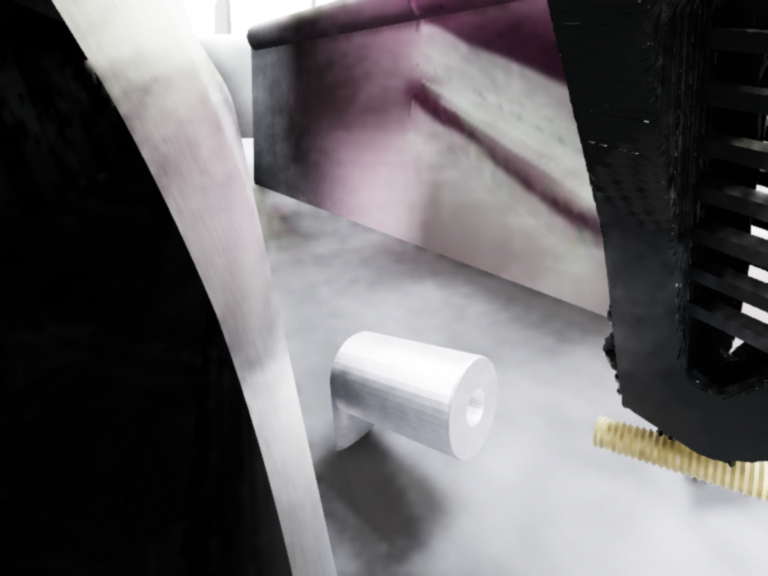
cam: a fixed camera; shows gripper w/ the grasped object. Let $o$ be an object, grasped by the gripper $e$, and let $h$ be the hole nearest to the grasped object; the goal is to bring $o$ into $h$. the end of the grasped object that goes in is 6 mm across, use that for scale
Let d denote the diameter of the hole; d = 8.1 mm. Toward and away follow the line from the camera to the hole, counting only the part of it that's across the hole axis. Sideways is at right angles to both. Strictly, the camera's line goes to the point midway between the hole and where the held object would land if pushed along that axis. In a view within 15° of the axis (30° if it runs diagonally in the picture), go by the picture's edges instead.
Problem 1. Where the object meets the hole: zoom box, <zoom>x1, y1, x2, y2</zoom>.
<zoom>298, 106, 768, 576</zoom>
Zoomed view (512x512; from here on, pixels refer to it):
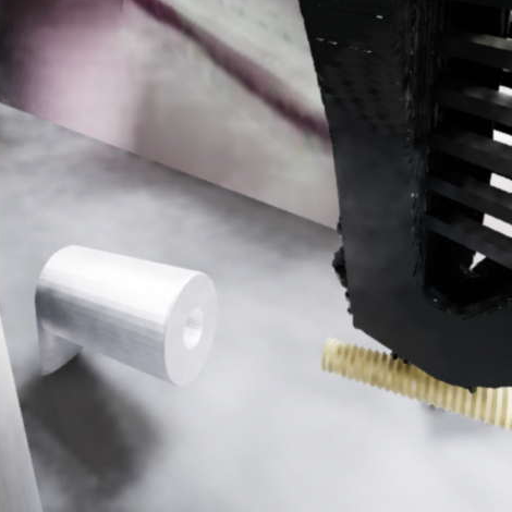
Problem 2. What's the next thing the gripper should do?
Shift the object 2.5 mm down in the image and 4.3 mm closer to the camera. Then guide it straight in.
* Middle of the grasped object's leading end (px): (326, 353)
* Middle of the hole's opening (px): (193, 328)
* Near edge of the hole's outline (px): (184, 326)
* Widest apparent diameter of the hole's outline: 42 px
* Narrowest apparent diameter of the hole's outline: 17 px
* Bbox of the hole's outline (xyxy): [183, 308, 203, 349]
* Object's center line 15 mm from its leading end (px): (439, 387)
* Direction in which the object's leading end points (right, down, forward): [-0.74, -0.08, 0.67]
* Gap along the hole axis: 22.4 mm
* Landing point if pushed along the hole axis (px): (205, 318)
